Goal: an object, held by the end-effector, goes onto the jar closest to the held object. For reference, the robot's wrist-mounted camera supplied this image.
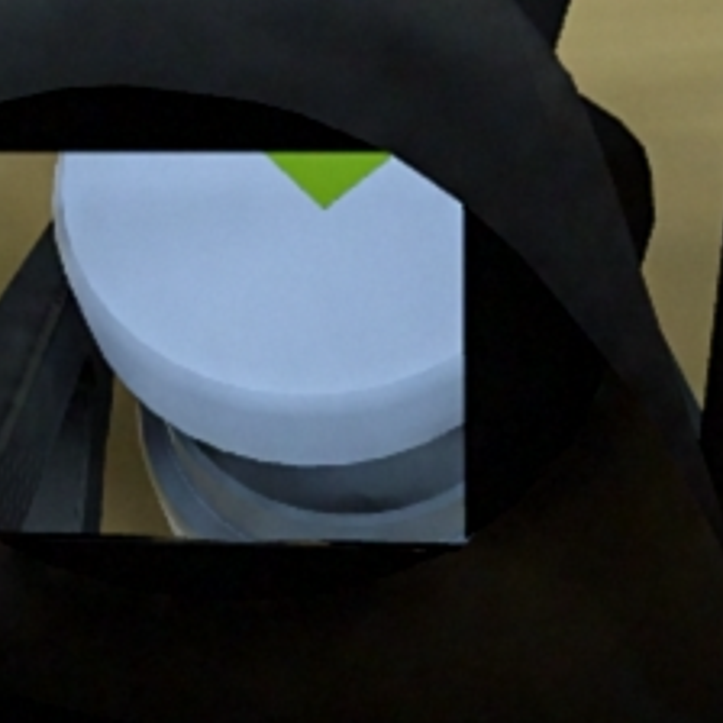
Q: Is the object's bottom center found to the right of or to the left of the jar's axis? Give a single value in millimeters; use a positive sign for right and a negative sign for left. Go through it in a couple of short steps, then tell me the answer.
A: Bottom at [313, 239], jar at [346, 332]
Gap along the axis ≈ 10.8 mm
Pushed straight on, it lands at [317, 292]
Its miss has a component of 26.6 px left
Scale that way ≈ 9.71 px/mm
Offset = 26.6 / 9.71 = 2.7 mm
So: -2.7

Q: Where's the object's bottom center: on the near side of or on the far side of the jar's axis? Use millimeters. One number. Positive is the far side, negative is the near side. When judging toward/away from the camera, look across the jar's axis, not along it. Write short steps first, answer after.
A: Bottom at [313, 239], jar at [346, 332]
Gap along the axis ≈ 10.8 mm
Pushed straight on, it lands at [317, 292]
Its miss has a component of 40.7 px to the far side
Scale that way ≈ 8.56 px/mm
Offset = 40.7 / 8.56 = 4.8 mm
So: 4.8
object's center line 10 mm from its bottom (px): [310, 185]
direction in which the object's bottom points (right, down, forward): [0.12, 0.48, 0.87]
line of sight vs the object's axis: 29°
